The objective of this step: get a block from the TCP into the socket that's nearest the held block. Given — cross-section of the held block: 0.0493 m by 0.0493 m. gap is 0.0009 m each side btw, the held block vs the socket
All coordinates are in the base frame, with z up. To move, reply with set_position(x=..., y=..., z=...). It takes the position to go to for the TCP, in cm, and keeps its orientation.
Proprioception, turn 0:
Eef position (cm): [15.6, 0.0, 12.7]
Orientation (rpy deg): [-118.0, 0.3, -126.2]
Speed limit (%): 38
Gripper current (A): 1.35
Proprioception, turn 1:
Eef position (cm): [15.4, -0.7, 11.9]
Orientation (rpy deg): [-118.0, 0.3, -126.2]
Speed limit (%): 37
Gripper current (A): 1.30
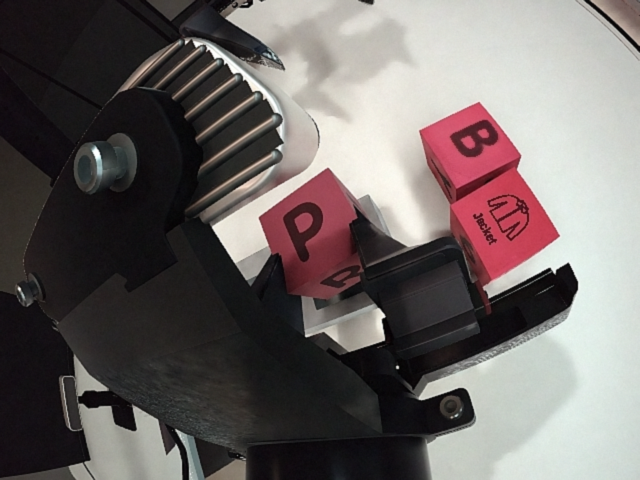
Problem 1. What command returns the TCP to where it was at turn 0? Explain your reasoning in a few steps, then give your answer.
Now at [15.4, -0.7, 11.9]
Move by [0.2, 0.7, 0.8]
x: 15.4 + 0.2 = 15.6
y: -0.7 + 0.7 = 0.0
z: 11.9 + 0.8 = 12.7
Answer: set_position(x=15.6, y=0.0, z=12.7)

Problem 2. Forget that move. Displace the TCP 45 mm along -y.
set_position(x=15.4, y=-5.2, z=11.9)
